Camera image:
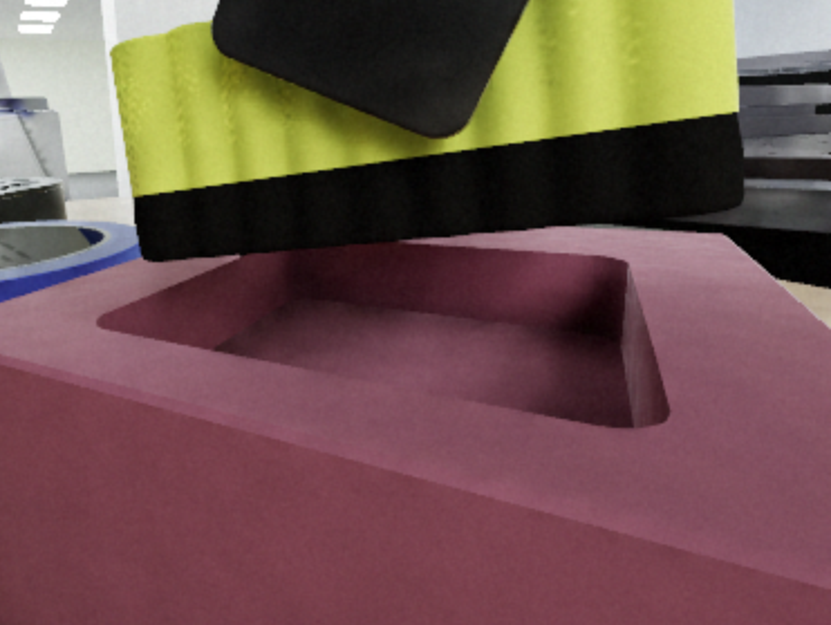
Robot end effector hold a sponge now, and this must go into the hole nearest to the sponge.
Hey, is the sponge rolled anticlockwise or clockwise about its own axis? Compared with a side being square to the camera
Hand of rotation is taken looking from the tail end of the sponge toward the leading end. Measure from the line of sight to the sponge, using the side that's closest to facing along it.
Clockwise
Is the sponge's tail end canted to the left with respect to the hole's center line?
Yes
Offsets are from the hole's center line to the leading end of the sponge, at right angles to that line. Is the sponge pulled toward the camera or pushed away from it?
pulled
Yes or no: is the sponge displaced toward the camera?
Yes
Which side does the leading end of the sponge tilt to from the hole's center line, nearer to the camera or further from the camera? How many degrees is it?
Nearer, 4 deg
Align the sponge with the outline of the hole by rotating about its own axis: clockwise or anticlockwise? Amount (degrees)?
Clockwise, 9 deg
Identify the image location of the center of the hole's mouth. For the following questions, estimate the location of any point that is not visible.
(388, 286)
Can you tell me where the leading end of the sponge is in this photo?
(412, 214)
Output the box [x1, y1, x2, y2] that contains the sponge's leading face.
[124, 179, 771, 266]
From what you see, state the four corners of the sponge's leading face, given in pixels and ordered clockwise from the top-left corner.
(124, 266), (285, 215), (605, 179), (771, 211)
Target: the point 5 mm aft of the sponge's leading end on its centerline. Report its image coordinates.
(408, 174)
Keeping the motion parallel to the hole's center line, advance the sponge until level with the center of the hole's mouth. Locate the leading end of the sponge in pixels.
(412, 292)
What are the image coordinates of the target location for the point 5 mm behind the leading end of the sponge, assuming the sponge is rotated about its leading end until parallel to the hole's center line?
(413, 173)
